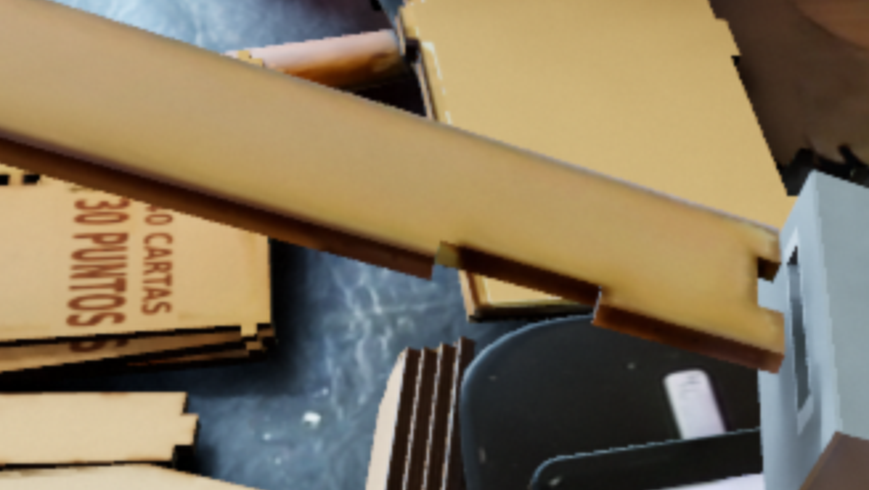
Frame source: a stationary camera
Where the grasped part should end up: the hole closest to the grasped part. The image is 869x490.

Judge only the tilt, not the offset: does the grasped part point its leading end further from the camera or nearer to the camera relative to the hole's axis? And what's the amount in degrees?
4° nearer

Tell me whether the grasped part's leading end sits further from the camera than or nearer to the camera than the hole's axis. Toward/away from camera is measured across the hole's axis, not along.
nearer

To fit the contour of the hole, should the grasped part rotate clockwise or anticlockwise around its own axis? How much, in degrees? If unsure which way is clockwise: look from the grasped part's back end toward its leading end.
6° clockwise

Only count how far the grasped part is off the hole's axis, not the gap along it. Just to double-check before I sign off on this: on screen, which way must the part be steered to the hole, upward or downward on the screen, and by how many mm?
Downward, 2.4 mm

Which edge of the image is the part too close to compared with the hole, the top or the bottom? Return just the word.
top
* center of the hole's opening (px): (797, 324)
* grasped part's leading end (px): (778, 297)
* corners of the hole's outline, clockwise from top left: (797, 242), (810, 394), (798, 414), (786, 263)
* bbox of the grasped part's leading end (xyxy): [772, 228, 786, 374]
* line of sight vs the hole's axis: 73°
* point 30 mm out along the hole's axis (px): (541, 253)
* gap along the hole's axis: 3.8 mm
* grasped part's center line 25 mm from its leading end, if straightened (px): (560, 235)
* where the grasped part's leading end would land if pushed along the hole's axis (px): (809, 306)
